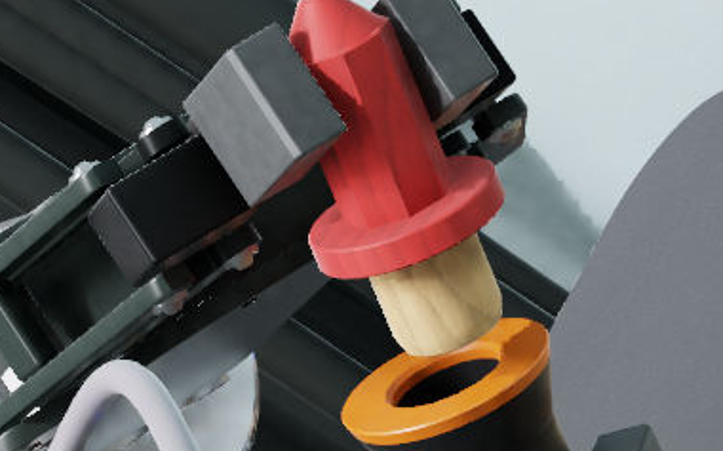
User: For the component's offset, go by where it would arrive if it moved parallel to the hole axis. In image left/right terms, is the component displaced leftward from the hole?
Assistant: No

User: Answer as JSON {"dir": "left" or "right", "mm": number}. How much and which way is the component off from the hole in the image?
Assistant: {"dir": "right", "mm": 3.2}

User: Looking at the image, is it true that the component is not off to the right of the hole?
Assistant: No

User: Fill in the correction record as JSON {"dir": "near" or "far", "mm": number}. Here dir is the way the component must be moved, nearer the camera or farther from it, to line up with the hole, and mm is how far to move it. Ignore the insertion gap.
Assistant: {"dir": "far", "mm": 7.0}

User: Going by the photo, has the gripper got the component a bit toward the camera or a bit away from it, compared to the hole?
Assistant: A bit toward the camera, 7.0 mm.
